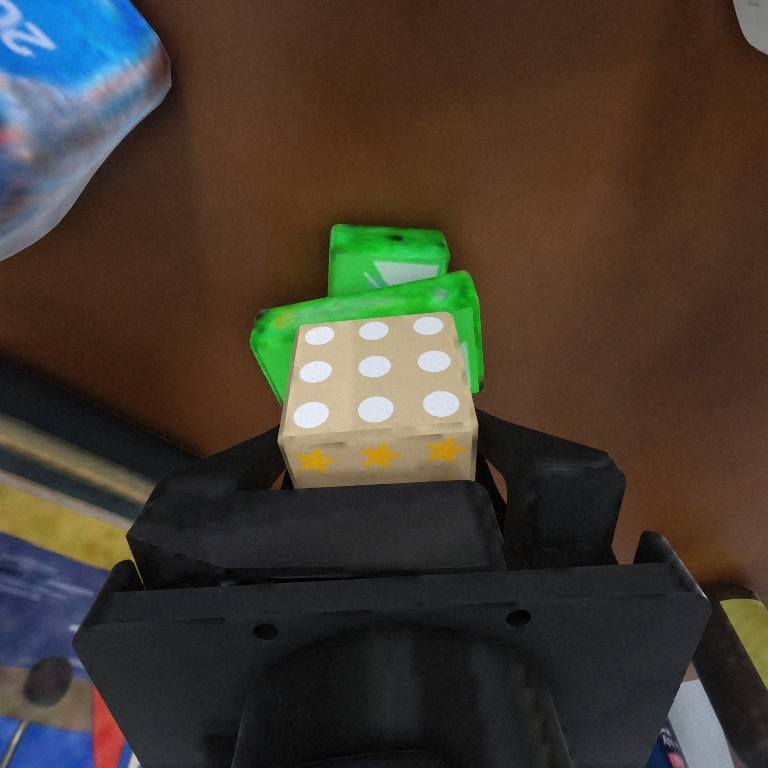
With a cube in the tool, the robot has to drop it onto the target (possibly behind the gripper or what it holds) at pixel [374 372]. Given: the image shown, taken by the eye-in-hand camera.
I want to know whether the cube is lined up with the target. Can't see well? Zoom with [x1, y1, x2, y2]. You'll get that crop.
[170, 190, 610, 630]
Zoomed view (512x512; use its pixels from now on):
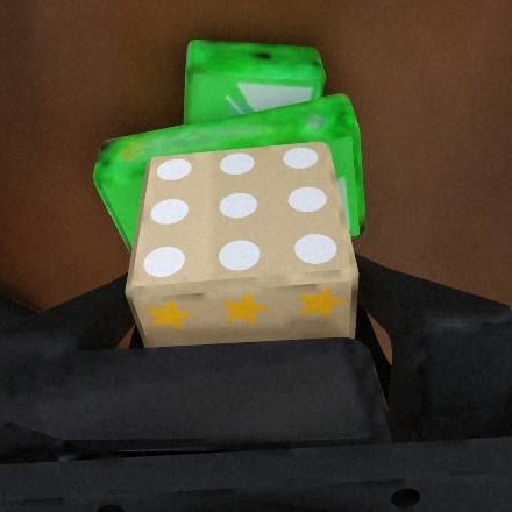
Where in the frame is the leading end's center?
(245, 213)
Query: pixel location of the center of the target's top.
(238, 212)
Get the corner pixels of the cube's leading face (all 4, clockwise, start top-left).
(147, 154), (326, 138), (326, 262), (178, 274)
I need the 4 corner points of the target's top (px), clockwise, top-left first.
(93, 181), (357, 131), (366, 239), (141, 278)
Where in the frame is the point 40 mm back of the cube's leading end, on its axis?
(249, 311)
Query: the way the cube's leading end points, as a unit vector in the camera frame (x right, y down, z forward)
[-0.03, -0.68, 0.73]
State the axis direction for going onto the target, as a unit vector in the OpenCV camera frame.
[-0.05, -0.68, 0.73]
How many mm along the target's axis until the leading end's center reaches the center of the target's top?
5 mm
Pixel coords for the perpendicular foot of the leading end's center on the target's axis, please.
(238, 222)
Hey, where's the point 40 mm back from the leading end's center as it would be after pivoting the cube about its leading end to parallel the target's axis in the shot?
(251, 311)
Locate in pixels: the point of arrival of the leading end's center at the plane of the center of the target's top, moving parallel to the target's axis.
(244, 203)
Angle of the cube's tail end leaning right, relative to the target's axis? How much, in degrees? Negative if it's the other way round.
-1
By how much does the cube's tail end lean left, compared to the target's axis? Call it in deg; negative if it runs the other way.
1
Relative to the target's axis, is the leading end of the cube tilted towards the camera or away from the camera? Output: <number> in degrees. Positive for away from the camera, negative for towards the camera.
0
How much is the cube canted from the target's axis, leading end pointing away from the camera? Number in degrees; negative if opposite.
0
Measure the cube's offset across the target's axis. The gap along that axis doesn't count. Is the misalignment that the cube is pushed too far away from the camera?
No
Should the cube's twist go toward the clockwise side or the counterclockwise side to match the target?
counterclockwise
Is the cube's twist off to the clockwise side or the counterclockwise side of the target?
clockwise
